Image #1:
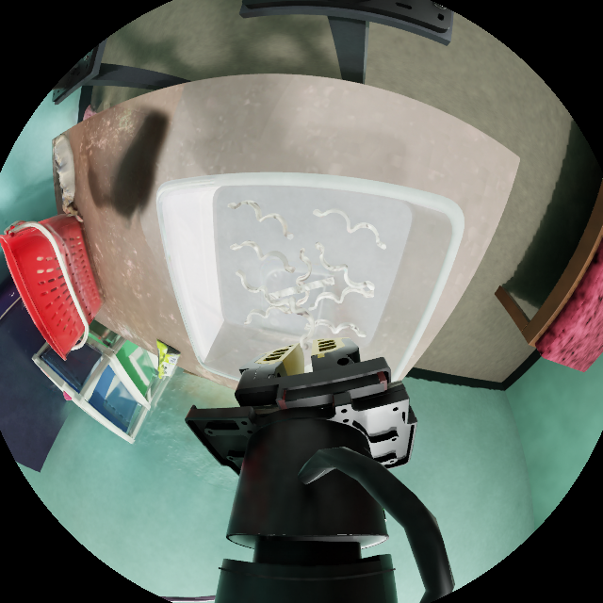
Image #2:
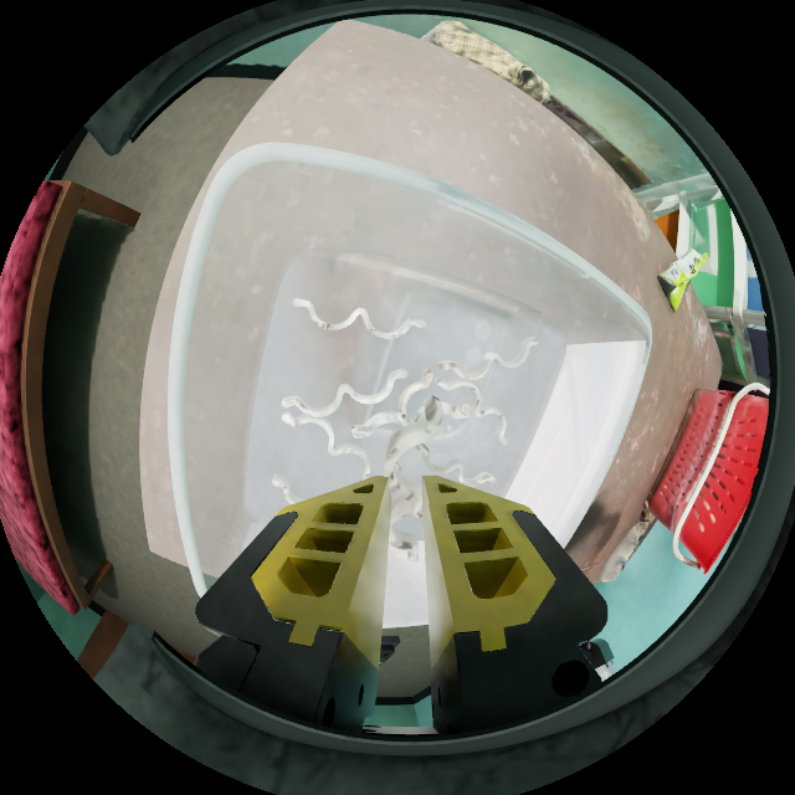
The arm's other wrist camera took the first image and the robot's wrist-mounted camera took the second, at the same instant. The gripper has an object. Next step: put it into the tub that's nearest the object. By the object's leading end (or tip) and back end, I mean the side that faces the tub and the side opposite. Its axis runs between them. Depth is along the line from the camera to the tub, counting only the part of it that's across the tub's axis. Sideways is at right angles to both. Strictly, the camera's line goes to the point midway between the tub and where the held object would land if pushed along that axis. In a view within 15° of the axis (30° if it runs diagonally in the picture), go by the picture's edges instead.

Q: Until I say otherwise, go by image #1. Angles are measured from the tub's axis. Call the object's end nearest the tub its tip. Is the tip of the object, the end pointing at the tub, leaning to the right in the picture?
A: No
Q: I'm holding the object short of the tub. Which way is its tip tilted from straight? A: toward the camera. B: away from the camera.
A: B
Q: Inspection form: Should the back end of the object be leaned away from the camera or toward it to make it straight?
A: The back end should be leaned 14° away from the camera.
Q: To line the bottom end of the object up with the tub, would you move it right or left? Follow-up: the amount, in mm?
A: Left, 25.3 mm
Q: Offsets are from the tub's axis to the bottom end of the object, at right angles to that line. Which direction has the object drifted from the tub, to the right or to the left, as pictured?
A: It has drifted to the right.
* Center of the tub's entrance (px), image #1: (281, 321)
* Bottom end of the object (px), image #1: (307, 338)
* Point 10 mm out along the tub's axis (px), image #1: (277, 329)
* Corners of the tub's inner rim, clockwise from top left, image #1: (154, 192), (457, 213), (376, 407), (203, 368)
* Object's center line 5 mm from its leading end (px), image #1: (307, 342)
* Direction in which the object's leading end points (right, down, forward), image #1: [0.04, -0.39, 0.92]
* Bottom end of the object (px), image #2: (405, 489)
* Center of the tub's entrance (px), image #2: (451, 490)
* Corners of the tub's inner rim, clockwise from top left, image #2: (233, 153), (653, 327), (524, 601), (212, 605)
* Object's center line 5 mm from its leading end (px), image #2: (405, 499)
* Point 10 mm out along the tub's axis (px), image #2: (460, 504)
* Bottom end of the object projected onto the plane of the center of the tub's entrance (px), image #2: (400, 476)
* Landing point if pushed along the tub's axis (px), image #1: (309, 331)
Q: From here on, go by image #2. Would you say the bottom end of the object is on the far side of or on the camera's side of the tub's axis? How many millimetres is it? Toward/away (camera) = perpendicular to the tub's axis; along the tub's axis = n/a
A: Camera's side, 19.9 mm
